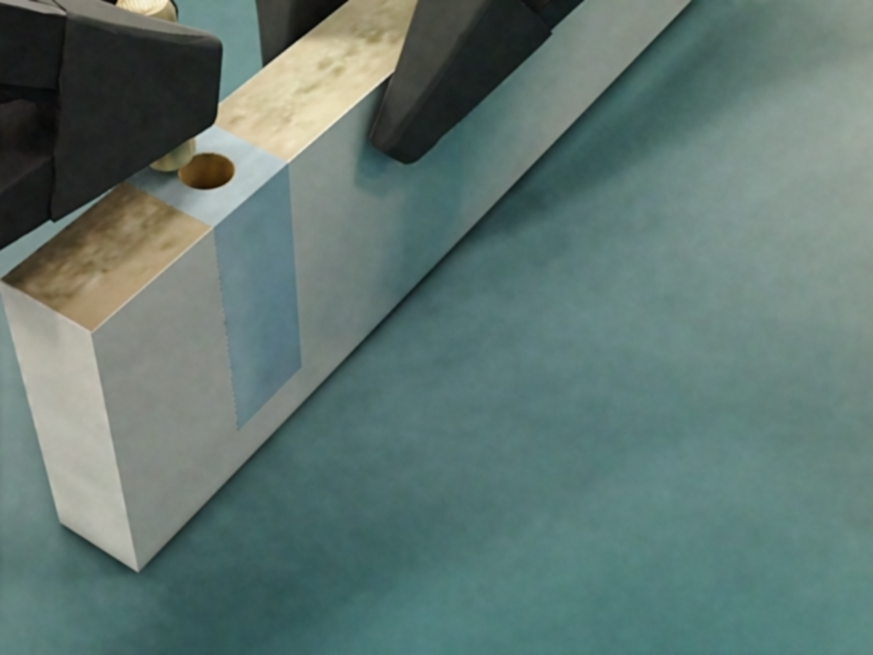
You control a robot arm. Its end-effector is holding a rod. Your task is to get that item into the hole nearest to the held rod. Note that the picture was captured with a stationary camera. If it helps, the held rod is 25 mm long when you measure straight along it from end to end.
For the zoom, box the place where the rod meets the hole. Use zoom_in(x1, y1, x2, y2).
zoom_in(20, 0, 290, 270)
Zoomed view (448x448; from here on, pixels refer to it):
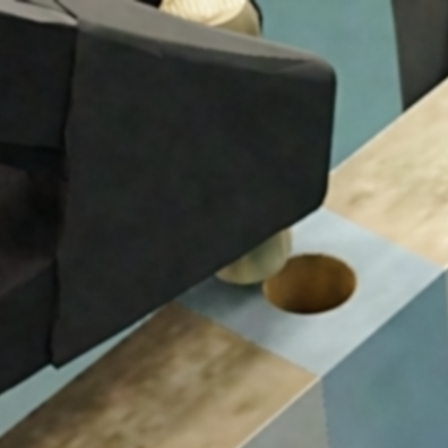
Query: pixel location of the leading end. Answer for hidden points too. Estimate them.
(248, 260)
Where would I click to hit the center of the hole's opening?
(310, 283)
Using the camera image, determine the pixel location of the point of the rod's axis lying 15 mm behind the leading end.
(221, 110)
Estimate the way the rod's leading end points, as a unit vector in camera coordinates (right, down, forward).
[0.02, 0.72, 0.69]
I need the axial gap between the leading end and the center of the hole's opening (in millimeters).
2
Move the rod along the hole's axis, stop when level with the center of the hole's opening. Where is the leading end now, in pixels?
(250, 274)
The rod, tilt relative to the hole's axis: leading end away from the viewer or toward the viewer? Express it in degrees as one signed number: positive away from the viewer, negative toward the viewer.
-3
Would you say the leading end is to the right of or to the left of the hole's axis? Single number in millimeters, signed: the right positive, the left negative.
-5
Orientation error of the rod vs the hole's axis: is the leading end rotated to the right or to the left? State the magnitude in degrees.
3 deg right
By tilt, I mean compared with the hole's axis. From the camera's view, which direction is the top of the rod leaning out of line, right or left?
Left
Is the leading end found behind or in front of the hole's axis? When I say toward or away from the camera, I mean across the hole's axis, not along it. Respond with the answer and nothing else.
Behind
